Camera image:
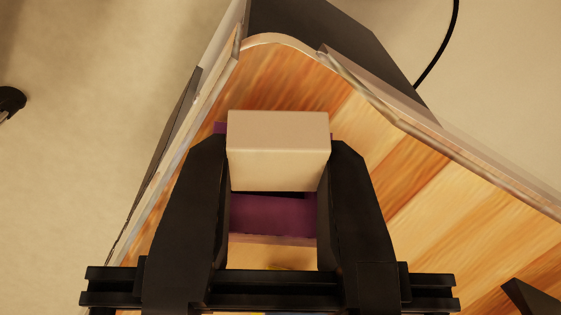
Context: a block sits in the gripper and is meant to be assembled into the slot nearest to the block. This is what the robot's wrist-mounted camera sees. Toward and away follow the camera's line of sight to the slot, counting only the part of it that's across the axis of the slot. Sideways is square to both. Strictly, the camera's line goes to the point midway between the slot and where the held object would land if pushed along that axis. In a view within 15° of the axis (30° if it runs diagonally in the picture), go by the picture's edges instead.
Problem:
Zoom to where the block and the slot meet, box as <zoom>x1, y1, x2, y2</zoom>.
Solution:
<zoom>180, 70, 360, 250</zoom>
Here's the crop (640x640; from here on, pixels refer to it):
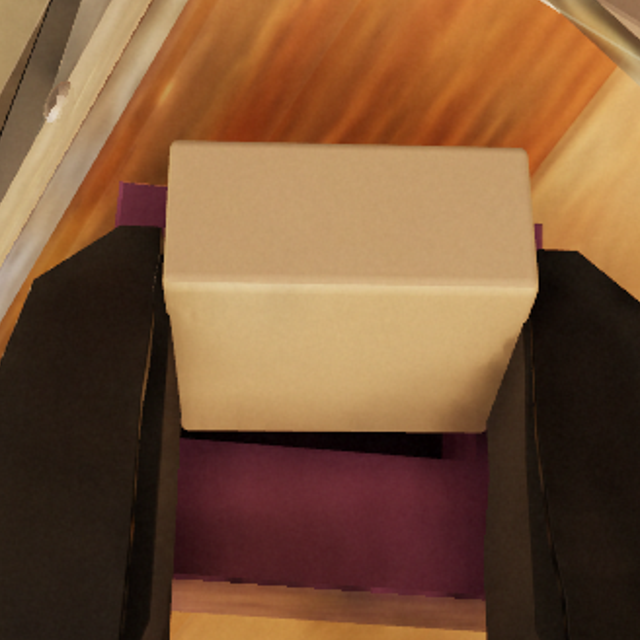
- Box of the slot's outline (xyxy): [173, 297, 478, 462]
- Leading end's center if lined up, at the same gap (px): [333, 371]
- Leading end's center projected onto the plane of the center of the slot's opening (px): [330, 377]
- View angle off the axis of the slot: 19°

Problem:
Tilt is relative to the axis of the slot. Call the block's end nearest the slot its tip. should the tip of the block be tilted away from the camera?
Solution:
yes

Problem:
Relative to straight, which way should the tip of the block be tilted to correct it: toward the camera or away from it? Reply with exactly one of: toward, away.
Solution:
away

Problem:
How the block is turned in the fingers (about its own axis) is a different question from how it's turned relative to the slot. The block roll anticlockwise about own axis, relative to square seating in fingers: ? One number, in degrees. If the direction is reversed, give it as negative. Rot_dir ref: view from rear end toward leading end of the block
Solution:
1

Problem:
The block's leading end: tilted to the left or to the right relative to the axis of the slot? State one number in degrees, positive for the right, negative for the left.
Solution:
6
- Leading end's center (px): [334, 369]
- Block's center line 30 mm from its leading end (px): [351, 218]
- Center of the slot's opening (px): [330, 379]
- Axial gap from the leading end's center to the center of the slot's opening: 2.7 mm

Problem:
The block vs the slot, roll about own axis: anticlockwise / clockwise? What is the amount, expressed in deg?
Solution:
Anticlockwise, 3°

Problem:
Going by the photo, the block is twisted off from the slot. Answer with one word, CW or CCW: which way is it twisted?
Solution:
CCW
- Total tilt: 8°
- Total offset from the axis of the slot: 0.2 mm
